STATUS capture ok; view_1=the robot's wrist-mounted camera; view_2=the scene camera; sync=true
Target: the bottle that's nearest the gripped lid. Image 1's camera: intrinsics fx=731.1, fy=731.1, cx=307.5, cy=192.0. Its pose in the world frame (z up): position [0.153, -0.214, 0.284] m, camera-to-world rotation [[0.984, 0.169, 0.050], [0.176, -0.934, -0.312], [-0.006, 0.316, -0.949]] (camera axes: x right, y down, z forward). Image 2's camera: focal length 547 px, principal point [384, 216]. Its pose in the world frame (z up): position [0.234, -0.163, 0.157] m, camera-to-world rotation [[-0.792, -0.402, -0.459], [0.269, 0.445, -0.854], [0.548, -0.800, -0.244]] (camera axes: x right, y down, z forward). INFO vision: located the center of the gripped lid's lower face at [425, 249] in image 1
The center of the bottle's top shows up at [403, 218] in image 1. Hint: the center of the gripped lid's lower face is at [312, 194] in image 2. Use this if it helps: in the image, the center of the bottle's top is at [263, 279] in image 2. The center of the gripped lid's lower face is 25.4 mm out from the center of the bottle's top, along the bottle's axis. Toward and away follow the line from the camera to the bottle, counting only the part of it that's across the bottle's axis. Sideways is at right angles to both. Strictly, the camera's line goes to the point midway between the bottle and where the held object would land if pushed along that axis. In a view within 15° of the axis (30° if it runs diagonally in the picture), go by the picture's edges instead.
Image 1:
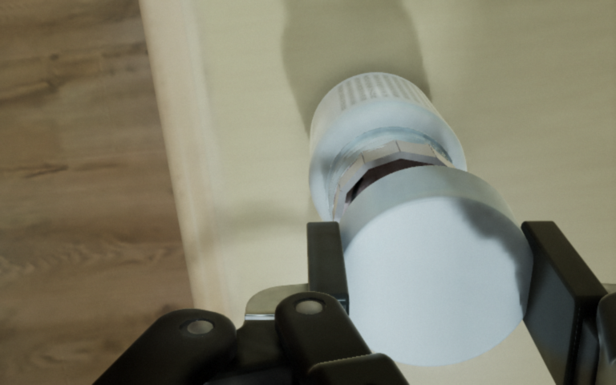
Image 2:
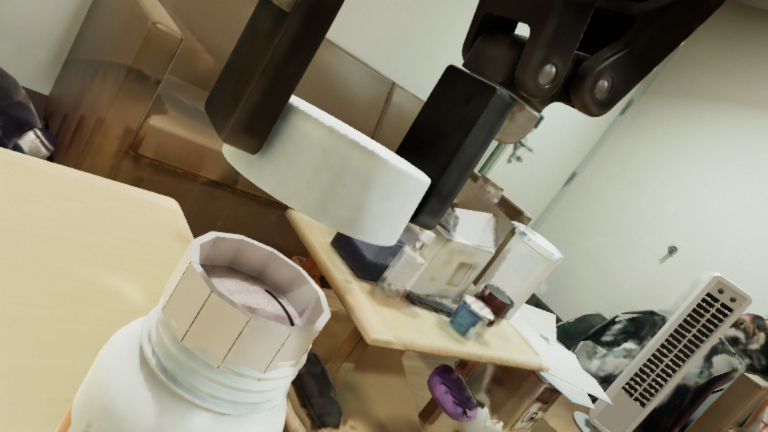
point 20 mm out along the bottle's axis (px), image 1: [413, 246]
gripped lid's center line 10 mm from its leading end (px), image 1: [431, 271]
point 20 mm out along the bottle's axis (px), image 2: [305, 213]
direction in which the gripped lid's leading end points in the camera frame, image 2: [-0.50, 0.85, 0.16]
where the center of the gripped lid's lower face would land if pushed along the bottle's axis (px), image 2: [257, 280]
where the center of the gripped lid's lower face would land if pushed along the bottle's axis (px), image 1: [411, 213]
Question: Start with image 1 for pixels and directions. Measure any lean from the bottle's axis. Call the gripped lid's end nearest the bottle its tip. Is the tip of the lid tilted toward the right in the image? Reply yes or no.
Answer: yes
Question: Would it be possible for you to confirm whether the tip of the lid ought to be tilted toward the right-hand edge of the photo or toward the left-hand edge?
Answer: It ought to be tilted toward the left-hand edge.
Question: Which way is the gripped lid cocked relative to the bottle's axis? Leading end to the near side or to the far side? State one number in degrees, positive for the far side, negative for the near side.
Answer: -6
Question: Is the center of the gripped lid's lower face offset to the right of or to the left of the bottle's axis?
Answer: right
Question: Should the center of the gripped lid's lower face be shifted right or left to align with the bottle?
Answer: left
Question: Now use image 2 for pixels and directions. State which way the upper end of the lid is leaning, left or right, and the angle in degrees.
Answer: Left, 3 degrees
